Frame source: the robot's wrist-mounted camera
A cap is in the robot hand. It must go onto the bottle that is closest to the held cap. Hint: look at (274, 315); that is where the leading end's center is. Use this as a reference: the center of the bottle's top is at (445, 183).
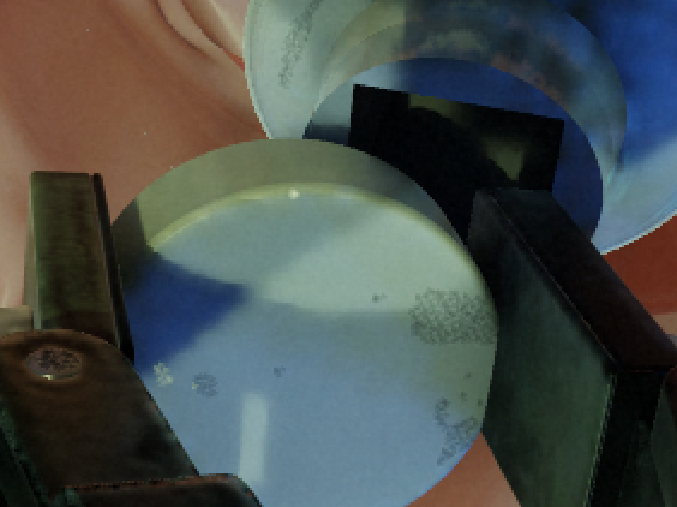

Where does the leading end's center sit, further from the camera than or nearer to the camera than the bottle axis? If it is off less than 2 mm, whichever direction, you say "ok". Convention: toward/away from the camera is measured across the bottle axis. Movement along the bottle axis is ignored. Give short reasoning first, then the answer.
Leading end at (274, 315), bottle at (445, 183)
Gap along the axis ≈ 20.8 mm
Pushed straight on, it lands at (319, 200)
Its miss has a component of 56.4 px further from the camera
Scale that way ≈ 7.35 px/mm
Offset = 56.4 / 7.35 = 7.7 mm
So: further
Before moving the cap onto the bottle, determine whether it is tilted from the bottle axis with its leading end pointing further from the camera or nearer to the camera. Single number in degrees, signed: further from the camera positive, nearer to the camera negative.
16
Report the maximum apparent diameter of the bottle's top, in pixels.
312 px
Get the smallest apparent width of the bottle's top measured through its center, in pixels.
237 px
